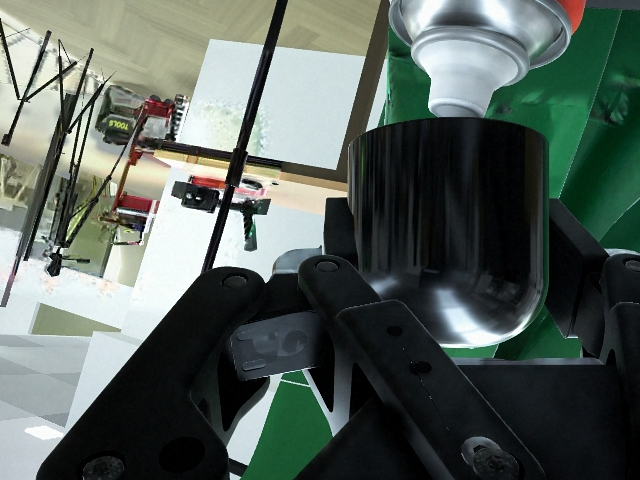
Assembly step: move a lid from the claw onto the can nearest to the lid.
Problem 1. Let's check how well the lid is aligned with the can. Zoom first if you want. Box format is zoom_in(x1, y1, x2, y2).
zoom_in(280, 90, 580, 390)
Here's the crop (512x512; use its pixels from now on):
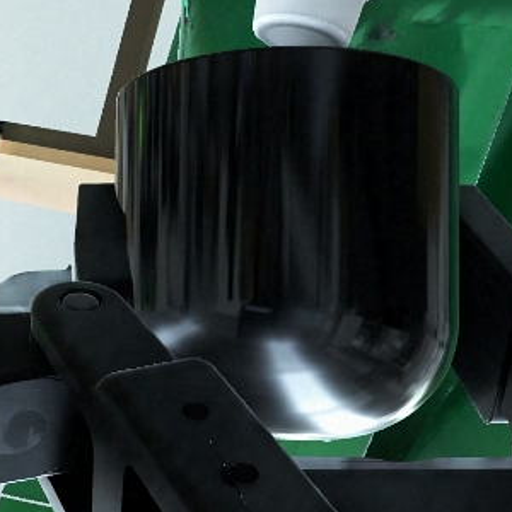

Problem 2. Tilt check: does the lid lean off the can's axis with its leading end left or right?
Left

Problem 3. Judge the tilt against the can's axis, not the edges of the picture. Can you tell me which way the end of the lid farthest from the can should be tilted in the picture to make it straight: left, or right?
Left

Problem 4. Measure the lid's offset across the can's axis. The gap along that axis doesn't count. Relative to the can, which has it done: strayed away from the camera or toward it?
away

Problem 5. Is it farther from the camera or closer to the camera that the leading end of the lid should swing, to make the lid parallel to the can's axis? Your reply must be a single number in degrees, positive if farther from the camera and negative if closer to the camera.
-1

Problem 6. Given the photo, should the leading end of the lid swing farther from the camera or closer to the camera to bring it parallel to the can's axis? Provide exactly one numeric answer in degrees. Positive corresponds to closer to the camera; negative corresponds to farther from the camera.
1
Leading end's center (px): (281, 104)
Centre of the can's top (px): (299, 40)
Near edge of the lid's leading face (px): (295, 44)
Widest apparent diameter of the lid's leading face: 343 px
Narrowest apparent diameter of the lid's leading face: 101 px
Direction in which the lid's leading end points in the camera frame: [0.04, -0.99, 0.15]
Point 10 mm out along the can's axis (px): (284, 99)
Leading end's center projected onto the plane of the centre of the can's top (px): (296, 43)
